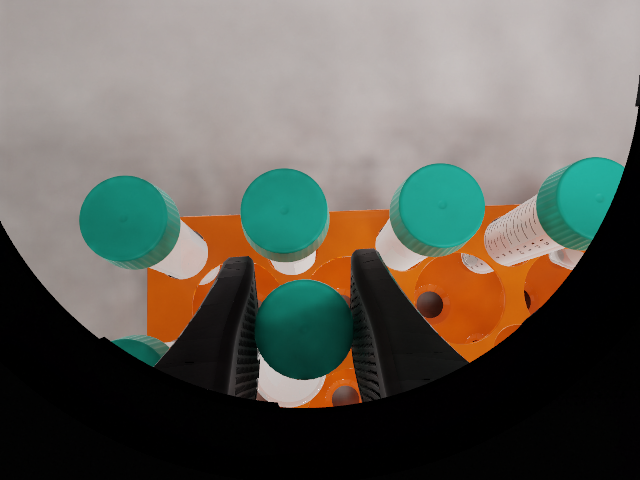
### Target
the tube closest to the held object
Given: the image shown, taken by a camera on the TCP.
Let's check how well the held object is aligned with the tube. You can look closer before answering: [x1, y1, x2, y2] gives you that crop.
[110, 190, 390, 470]
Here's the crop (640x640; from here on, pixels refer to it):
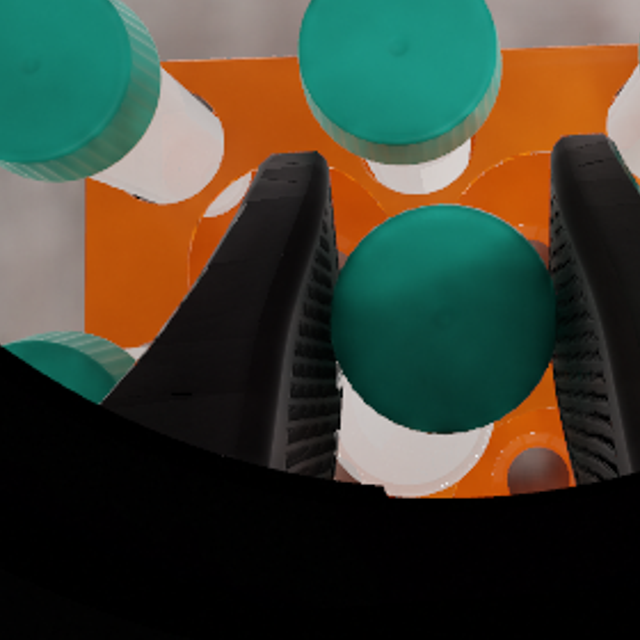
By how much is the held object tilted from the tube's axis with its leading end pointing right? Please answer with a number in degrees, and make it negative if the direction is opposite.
0
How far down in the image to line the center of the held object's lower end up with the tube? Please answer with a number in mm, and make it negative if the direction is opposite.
9
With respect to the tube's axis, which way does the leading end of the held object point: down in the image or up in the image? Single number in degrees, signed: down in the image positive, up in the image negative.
-1
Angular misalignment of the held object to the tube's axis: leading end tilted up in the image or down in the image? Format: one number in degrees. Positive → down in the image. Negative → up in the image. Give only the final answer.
-1
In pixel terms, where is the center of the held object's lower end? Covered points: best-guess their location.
[445, 317]
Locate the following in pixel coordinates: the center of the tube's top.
[408, 408]
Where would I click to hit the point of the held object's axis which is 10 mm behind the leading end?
[443, 317]
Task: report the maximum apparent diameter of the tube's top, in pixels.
177
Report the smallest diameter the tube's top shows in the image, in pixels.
170
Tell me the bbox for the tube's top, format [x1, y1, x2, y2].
[322, 322, 493, 497]
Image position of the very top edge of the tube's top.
[409, 320]
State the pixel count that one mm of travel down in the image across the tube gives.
10.7
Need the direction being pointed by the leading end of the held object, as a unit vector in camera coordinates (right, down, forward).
[-0.01, 0.14, 0.99]
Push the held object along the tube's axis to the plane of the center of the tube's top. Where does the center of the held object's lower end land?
[445, 317]
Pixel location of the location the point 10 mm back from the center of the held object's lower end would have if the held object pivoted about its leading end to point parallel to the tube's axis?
[444, 316]
